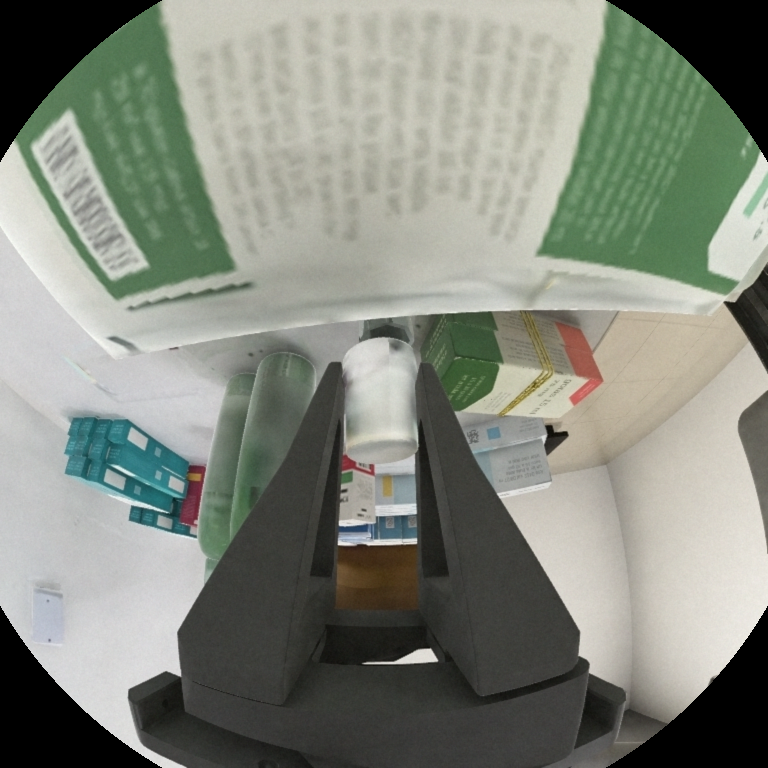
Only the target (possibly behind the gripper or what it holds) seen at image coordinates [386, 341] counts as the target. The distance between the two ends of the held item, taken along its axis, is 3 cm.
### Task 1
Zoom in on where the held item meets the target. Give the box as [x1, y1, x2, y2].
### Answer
[270, 260, 510, 500]
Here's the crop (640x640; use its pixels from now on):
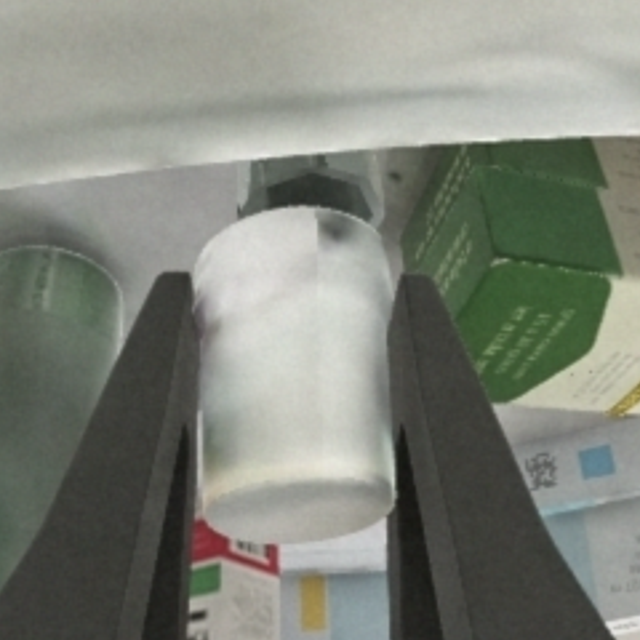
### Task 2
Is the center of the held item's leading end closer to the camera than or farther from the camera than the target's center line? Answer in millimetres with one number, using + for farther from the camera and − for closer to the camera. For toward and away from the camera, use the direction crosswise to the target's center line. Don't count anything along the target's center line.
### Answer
0.2
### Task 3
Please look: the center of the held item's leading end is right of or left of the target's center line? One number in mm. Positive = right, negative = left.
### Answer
-2.7
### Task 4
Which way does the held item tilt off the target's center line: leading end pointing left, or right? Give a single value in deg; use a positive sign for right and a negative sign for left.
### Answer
0
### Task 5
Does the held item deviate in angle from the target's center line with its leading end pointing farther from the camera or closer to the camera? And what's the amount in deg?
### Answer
0°
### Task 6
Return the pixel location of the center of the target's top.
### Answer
(311, 217)
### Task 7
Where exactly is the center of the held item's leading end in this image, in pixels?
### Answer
(290, 266)
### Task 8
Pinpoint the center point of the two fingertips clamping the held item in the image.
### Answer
(294, 297)
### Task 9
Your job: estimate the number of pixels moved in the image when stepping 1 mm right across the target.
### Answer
8.5
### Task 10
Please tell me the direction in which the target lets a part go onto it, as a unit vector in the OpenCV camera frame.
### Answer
[-0.03, -0.83, 0.55]
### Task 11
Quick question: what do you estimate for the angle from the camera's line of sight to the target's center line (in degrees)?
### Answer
48°
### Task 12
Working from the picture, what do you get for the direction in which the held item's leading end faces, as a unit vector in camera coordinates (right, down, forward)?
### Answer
[-0.03, -0.83, 0.56]
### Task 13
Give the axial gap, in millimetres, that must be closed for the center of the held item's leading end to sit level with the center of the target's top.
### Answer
7.1 mm
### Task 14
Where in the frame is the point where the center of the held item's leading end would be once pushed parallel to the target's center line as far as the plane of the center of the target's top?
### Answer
(288, 218)
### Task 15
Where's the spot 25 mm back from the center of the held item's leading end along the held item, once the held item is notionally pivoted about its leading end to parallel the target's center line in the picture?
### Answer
(295, 471)
